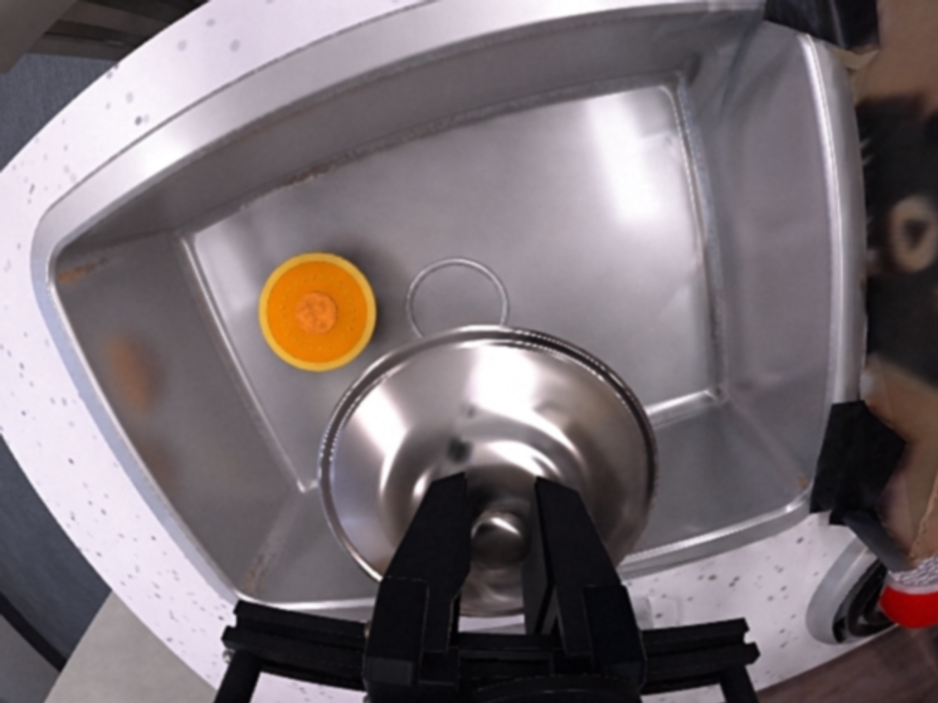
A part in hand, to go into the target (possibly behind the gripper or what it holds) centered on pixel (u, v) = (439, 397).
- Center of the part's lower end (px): x=488, y=493
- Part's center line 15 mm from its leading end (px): x=489, y=528
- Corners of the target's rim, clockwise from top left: x=38, y=260, x=800, y=1, x=816, y=500, x=247, y=608
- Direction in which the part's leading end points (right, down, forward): [0.01, -0.27, 0.96]
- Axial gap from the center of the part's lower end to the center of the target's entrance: 8.8 mm
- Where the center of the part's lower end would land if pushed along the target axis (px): x=488, y=472
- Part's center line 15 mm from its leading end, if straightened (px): x=488, y=535
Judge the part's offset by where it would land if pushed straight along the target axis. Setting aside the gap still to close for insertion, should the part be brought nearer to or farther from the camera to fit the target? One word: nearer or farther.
nearer
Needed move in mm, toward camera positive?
22.1 mm
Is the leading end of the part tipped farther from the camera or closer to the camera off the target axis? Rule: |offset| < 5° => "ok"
Farther
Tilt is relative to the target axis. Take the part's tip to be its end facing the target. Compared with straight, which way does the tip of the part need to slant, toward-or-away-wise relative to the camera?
Toward the camera
